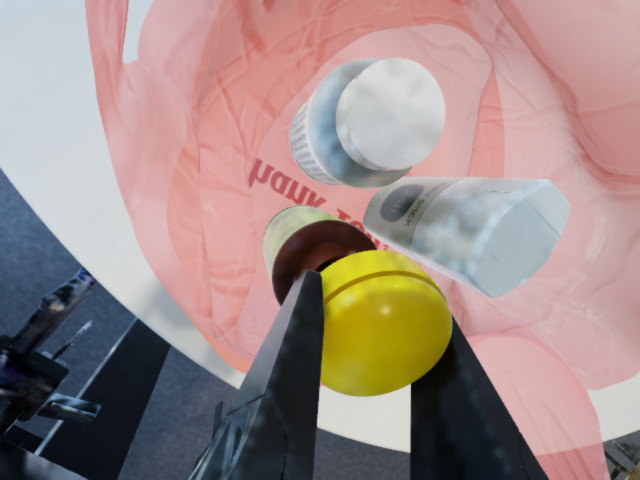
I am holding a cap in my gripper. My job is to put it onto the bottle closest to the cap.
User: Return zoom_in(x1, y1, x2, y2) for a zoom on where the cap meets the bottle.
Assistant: zoom_in(230, 130, 480, 380)
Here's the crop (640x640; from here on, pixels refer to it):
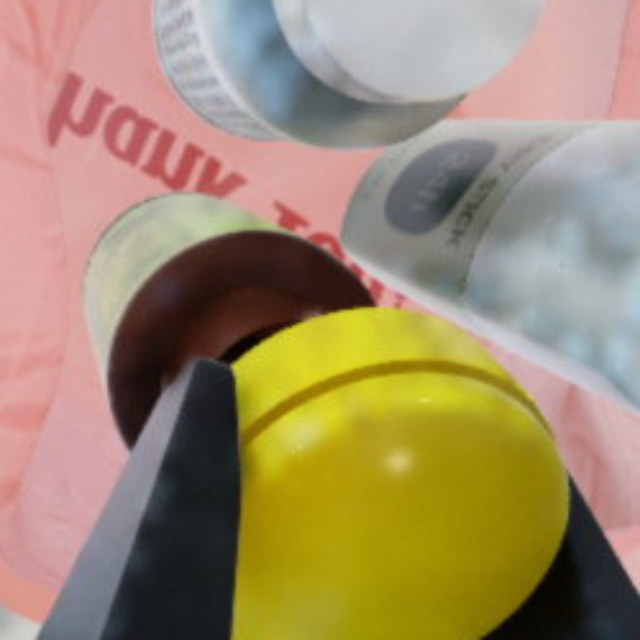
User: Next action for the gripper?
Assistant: Swing the cap's tail end 17° toward the top of the picture, pivoting on its leading end. Move the cap 1 mm right and 5 mm toward the bottom of the picture. Then guide it straight on.
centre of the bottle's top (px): (295,425)
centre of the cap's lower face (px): (347,459)
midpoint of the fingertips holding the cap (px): (348,423)
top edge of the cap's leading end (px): (370,307)
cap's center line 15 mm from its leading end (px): (393,556)
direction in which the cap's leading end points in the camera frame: [-0.19, -0.46, 0.87]
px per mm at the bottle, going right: 6.8
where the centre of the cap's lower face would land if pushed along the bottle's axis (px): (285,390)
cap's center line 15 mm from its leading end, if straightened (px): (399,517)
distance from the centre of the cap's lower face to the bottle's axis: 6 mm
